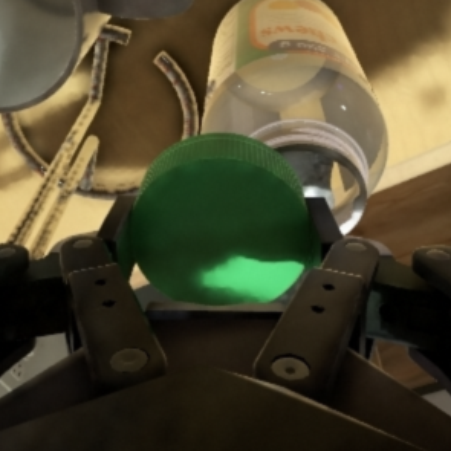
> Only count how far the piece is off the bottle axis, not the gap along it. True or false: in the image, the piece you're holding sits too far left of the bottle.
True
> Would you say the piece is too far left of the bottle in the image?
Yes
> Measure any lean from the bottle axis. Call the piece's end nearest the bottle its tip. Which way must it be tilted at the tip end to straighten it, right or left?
right
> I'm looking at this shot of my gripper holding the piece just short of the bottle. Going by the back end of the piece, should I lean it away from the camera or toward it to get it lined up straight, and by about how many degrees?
Away from the camera, 7°
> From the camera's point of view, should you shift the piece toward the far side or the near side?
The far side
